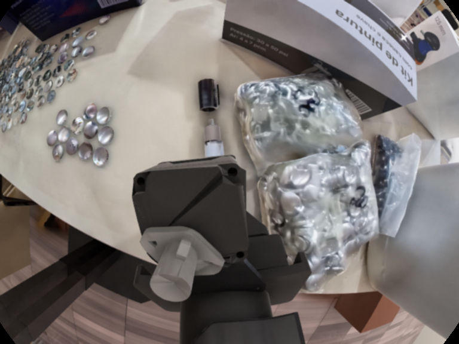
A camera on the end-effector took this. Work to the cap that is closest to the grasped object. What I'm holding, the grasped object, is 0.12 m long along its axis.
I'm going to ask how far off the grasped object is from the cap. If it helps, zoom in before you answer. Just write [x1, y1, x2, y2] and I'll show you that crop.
[170, 70, 270, 170]
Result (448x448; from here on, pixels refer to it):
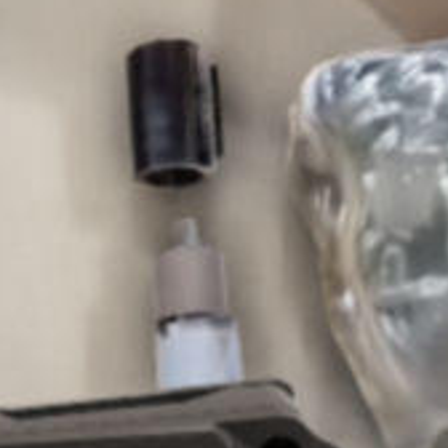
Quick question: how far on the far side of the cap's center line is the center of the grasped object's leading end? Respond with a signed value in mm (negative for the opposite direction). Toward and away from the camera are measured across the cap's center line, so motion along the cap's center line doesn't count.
-2
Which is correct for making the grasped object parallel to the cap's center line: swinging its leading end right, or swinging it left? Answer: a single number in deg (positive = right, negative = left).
1
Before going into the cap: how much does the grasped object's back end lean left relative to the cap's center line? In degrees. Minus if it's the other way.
-1
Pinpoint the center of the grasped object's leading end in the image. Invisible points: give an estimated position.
[184, 217]
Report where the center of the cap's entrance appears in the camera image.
[174, 177]
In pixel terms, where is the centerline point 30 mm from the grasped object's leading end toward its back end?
[195, 348]
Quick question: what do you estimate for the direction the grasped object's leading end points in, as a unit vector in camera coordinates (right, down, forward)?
[-0.10, -1.00, 0.01]
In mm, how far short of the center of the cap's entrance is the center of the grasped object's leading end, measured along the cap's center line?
11 mm
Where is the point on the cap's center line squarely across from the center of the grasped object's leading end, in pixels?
[176, 220]
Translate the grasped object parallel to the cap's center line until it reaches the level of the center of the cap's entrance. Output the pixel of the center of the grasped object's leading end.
[181, 173]
